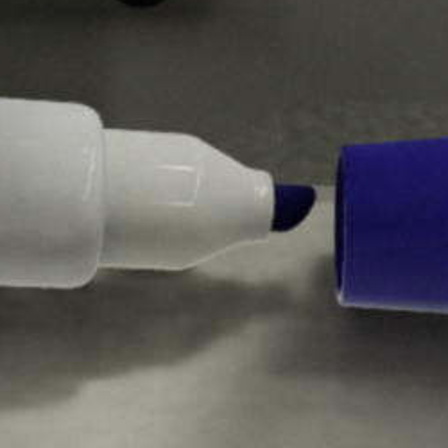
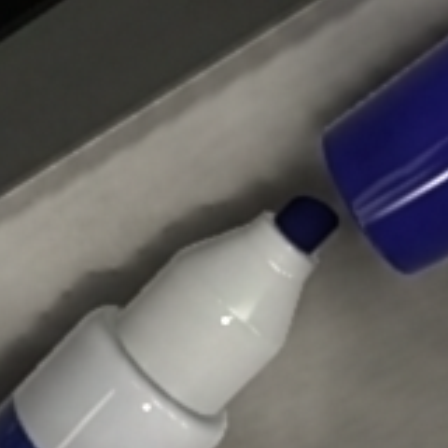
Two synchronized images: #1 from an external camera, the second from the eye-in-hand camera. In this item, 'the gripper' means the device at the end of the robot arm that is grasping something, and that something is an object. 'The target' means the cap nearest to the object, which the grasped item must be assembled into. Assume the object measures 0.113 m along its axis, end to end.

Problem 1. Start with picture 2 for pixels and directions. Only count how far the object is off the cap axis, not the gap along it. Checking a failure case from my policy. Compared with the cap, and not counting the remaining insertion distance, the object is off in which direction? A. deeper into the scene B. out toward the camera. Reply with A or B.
B

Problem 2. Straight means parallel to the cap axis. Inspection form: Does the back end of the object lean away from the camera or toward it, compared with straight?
The back end leans 5.3° toward the camera.

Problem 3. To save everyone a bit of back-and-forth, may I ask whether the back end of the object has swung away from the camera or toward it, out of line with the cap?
Toward

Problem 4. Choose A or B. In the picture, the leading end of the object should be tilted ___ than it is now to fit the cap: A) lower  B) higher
A

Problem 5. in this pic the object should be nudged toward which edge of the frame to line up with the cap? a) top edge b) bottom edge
b

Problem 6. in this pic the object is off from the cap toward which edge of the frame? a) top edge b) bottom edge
a
